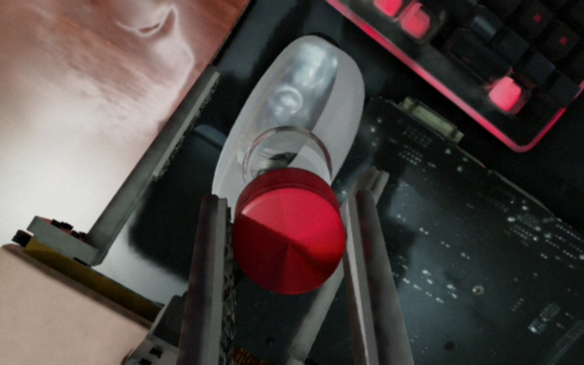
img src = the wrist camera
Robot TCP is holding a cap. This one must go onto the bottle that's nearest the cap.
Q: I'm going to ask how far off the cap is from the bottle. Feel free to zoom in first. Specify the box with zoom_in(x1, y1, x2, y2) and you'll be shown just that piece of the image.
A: zoom_in(170, 100, 430, 360)
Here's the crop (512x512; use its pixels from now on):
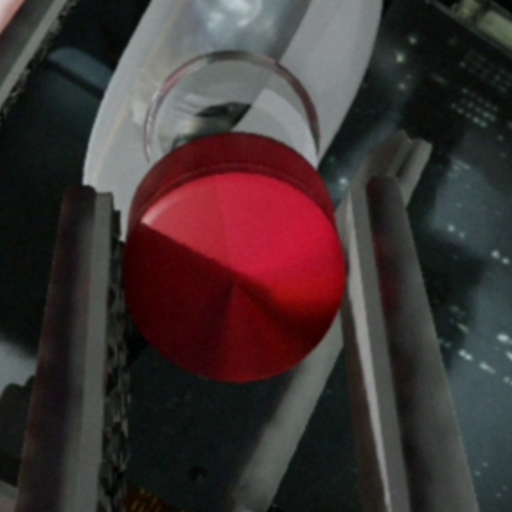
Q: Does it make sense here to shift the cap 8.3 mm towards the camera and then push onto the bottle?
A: Not yet. Swing the cap's back end 3° towards the camera, pivoting on its leading end. Then make that move, and guide it straight on.
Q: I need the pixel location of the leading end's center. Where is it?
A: [232, 232]
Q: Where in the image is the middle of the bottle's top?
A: [233, 165]
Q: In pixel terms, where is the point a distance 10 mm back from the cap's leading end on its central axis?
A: [233, 258]
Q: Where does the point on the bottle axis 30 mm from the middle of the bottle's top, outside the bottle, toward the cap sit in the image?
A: [235, 225]
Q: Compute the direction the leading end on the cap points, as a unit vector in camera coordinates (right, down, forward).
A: [-0.02, -0.30, 0.95]
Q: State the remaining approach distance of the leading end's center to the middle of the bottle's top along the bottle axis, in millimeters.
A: Unclear from nearly end-on: about 2 to 21 mm. A look from the side would help.
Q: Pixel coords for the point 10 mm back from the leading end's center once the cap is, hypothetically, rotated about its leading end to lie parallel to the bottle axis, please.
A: [233, 255]
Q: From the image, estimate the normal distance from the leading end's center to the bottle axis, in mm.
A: 8.3 mm
